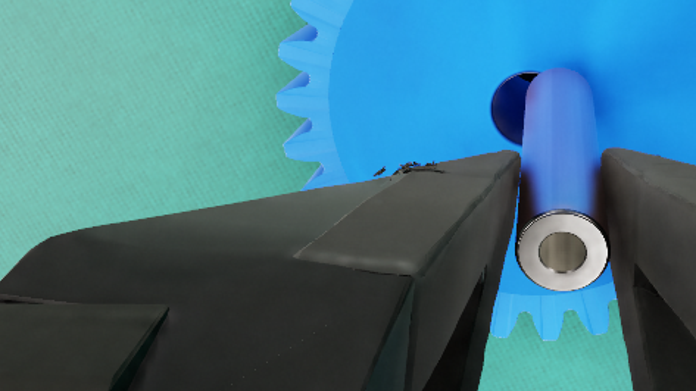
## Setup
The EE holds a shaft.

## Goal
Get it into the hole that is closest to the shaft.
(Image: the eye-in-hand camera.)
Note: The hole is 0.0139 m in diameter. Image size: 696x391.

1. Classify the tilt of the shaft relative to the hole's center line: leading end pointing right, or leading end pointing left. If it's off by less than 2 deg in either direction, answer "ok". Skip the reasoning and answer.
ok
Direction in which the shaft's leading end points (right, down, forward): [0.09, -0.37, 0.93]

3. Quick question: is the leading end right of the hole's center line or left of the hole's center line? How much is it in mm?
5 mm right

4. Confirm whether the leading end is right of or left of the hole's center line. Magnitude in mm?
5 mm right
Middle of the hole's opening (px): [530, 110]
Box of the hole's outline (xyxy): [492, 73, 567, 145]
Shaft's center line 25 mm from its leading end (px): [560, 156]

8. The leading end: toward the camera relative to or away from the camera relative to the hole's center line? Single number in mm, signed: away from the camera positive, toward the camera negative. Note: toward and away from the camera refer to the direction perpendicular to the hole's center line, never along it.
-3

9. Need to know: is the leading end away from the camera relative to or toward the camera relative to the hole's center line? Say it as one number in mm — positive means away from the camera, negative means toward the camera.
-3
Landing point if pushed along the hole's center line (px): [559, 95]
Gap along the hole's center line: 2 mm

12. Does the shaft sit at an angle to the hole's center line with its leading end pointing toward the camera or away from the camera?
Toward

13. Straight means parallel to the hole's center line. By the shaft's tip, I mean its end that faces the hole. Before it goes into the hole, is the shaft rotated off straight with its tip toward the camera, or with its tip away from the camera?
It's rotated with its tip toward the camera.
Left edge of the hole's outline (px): [492, 106]
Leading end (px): [559, 98]
